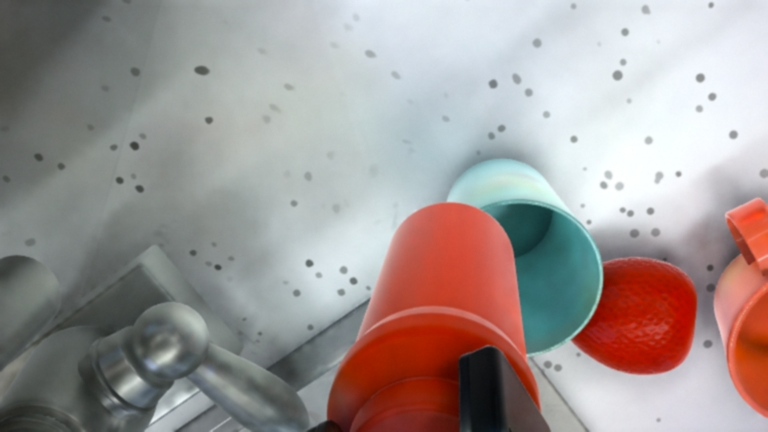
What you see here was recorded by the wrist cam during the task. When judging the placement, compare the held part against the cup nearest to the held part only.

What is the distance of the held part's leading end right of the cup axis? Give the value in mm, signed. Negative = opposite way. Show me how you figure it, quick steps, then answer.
Leading end at [450, 259], cup at [517, 281]
Gap along the axis ≈ 28.8 mm
Pushed straight in, it lands at [448, 222]
Its miss has a component of 58.7 px left
Scale that way ≈ 3.59 px/mm
Offset = 58.7 / 3.59 = 16.4 mm
=> -16.4
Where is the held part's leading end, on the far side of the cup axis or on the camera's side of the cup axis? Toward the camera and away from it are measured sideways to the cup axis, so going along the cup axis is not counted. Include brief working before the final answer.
Leading end at [450, 259], cup at [517, 281]
Gap along the axis ≈ 28.8 mm
Pushed straight in, it lands at [448, 222]
Its miss has a component of 68.0 px towards the camera
Scale that way ≈ 3.35 px/mm
Offset = 68.0 / 3.35 = 20.3 mm
=> camera's side
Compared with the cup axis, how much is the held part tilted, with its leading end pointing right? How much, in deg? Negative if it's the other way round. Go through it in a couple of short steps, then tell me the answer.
Leading end at [450, 259]
50 mm back along its center line: [440, 357]
If it were straight, that would be at [456, 348]
The difference has a component of 17.5 px left
At about 5.07 px/mm, that's 17.5 / 5.07 = 3.5 mm
Its tail end leans asin(3.5 / 50) = 4° that way, so its leading end points right
=> 4
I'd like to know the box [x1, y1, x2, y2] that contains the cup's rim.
[437, 204, 599, 354]
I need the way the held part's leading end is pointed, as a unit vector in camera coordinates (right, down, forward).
[0.11, -0.34, 0.93]
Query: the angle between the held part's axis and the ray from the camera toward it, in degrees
23
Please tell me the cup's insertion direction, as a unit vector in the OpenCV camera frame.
[0.05, -0.31, 0.95]
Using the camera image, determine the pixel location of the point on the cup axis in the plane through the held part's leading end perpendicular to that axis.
[527, 323]
